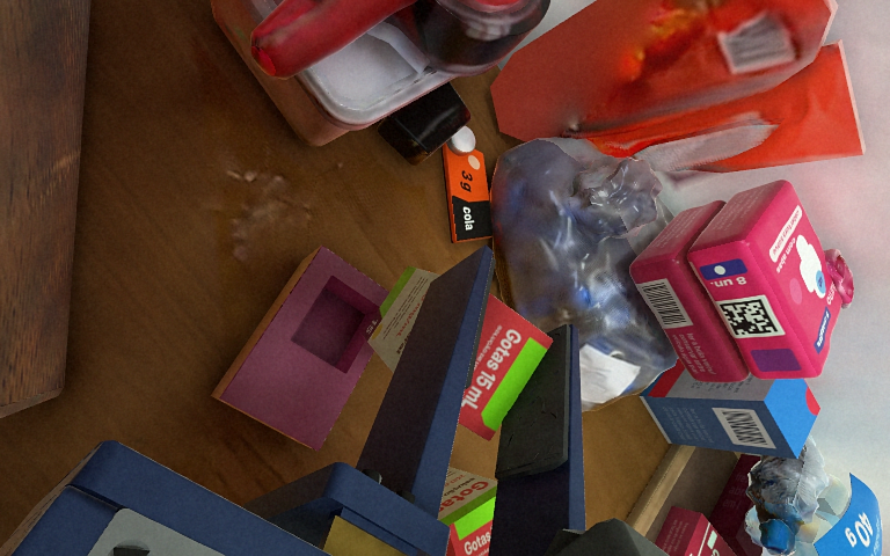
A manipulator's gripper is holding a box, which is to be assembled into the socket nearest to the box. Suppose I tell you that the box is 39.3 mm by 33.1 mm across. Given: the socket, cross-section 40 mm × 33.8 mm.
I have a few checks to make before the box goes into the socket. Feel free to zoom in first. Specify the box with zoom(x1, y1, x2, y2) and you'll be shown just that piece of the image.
zoom(250, 130, 620, 500)
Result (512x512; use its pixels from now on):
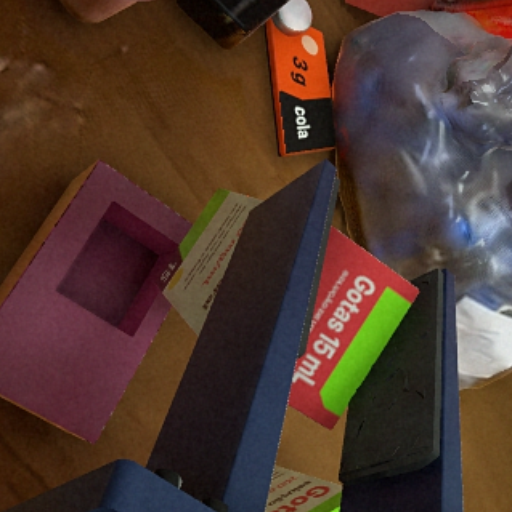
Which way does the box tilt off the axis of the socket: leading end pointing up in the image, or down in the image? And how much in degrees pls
Up, 13 deg
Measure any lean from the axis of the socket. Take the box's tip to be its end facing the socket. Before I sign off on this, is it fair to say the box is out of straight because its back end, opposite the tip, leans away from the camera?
No
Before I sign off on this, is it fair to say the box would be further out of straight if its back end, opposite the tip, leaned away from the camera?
No
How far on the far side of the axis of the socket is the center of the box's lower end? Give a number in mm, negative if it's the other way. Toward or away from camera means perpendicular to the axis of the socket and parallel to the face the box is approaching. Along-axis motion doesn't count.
+23.3
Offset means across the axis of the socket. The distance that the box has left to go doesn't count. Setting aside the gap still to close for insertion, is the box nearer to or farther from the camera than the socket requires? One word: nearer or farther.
farther
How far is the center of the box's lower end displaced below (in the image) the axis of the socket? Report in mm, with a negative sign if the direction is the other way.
+6.4
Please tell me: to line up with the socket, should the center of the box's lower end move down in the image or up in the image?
Up
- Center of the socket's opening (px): x=122, y=268
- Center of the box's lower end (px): x=224, y=260
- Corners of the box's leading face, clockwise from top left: x=218, y=186, x=292, y=238, x=230, y=331, x=153, y=283
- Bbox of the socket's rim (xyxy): [54, 200, 184, 337]
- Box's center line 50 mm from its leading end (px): x=271, y=291
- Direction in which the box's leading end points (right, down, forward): [-0.32, -0.10, 0.94]
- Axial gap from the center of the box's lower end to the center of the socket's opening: 37.6 mm
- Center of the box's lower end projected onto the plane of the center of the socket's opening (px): x=182, y=269
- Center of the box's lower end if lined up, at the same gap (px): x=158, y=257
